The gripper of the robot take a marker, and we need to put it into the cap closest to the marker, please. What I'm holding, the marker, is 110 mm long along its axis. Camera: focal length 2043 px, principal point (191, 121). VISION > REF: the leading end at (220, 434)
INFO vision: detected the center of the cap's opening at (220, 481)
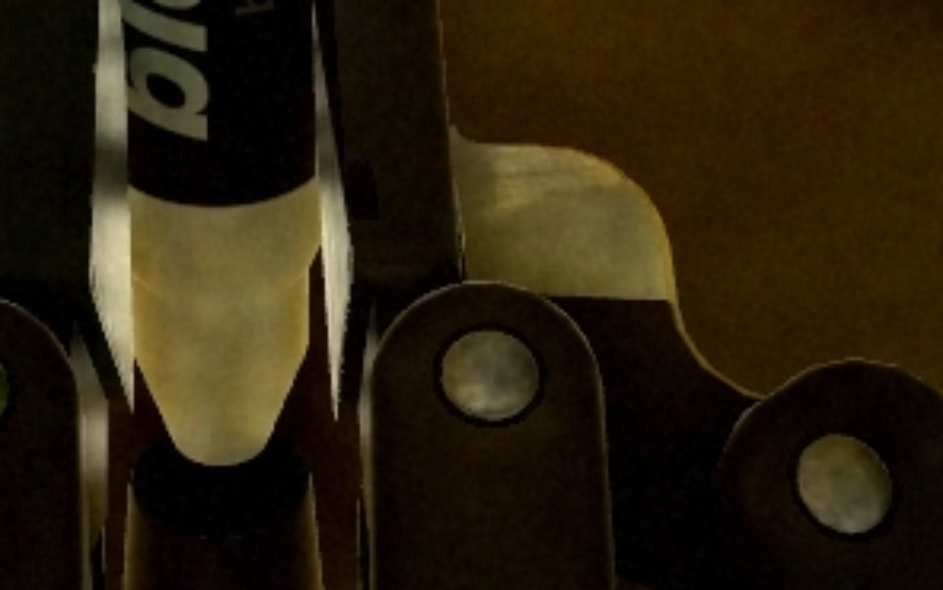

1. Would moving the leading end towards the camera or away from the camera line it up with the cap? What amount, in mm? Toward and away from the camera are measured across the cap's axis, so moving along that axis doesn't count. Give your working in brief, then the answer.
Leading end at (220, 434), cap at (220, 481)
Gap along the axis ≈ 3.1 mm
Pushed straight in, it lands at (221, 463)
Its miss has a component of 18.3 px away from the camera
Scale that way ≈ 7.66 px/mm
Offset = 18.3 / 7.66 = 2.4 mm
Answer: Towards, 2.4 mm
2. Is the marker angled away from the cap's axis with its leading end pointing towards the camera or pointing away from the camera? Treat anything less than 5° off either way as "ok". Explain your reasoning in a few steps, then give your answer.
Leading end at (220, 434)
30 mm back along its center line: (216, 129)
If it were straight, that would be at (213, 123)
The difference has a component of 5.0 px towards the camera
At about 6.51 px/mm, that's 5.0 / 6.51 = 0.8 mm
Its tail end leans asin(0.8 / 30) = 2° that way, so its leading end points away from the camera
Answer: ok
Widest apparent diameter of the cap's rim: 175 px
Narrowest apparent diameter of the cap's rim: 113 px
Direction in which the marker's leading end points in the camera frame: [0.02, 0.86, 0.52]
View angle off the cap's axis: 50°
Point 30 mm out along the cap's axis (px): (213, 174)
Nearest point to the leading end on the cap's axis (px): (219, 452)
